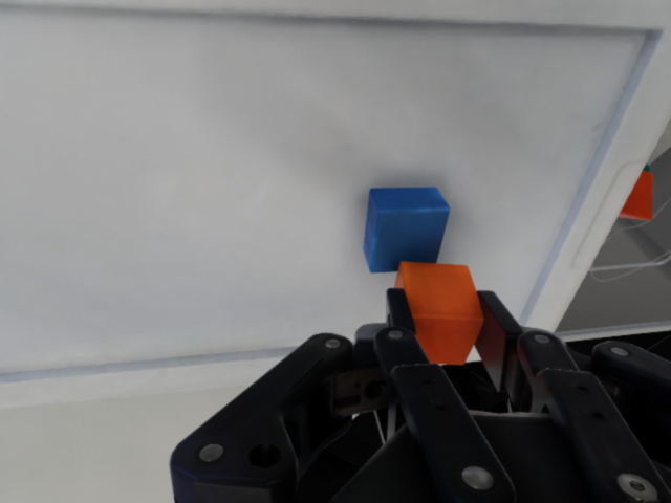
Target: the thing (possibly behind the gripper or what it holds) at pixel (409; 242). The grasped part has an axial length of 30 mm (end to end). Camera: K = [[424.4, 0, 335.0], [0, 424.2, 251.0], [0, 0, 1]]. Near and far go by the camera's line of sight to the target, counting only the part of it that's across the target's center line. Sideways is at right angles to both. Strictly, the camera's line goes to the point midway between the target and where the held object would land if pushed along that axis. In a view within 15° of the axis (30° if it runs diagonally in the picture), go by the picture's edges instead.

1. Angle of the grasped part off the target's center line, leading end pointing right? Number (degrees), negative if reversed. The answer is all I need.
+10

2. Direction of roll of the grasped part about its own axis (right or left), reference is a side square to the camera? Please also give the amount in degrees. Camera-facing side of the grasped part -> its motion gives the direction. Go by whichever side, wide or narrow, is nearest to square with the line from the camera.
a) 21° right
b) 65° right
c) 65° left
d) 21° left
a

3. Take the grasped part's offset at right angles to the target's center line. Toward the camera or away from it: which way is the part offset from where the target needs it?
Away

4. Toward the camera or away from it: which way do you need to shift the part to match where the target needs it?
Toward

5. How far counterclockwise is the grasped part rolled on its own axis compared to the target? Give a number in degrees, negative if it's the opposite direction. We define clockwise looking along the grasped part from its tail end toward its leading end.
-1

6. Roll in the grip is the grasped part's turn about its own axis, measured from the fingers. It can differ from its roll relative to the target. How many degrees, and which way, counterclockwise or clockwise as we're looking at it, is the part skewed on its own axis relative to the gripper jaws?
5 degrees clockwise

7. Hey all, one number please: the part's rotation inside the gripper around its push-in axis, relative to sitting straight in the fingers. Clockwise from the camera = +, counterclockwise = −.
5°

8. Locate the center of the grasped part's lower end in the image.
(426,286)

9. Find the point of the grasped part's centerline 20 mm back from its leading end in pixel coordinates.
(434,322)

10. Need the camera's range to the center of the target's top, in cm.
17.7 cm

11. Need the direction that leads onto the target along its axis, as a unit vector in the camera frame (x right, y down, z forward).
[-0.16, -0.61, 0.77]

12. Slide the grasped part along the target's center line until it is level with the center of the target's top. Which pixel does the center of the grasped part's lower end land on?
(423,280)
